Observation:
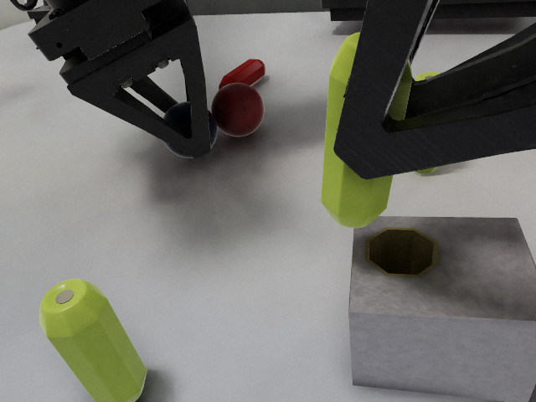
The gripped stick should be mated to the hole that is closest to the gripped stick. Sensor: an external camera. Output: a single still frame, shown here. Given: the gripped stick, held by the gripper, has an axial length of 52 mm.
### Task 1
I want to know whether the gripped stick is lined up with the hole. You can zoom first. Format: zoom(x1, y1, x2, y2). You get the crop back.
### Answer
zoom(210, 70, 500, 360)
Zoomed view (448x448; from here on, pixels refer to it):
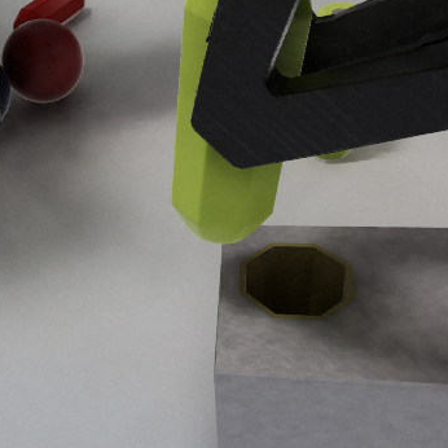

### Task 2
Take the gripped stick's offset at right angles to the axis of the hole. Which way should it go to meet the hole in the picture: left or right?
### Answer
Right

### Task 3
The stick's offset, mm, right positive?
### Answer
-15.0 mm

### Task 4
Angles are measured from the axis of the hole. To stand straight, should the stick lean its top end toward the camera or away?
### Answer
away

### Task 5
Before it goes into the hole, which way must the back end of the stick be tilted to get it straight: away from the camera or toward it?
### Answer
The back end must be tilted 2° away from the camera.

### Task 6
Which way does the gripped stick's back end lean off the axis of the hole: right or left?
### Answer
Right

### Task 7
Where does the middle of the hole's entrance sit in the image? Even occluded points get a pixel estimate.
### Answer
(295,278)

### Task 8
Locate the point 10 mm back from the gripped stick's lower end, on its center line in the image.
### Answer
(223,182)

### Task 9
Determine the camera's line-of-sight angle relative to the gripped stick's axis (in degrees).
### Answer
49°

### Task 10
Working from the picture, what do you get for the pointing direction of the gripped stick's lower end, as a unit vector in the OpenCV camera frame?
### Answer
[0.03, 0.77, 0.64]

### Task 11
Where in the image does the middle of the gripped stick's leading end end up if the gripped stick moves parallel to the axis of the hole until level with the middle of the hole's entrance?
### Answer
(220,280)

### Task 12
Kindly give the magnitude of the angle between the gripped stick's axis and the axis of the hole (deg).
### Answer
8°

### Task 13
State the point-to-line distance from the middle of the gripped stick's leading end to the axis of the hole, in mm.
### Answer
15.0 mm
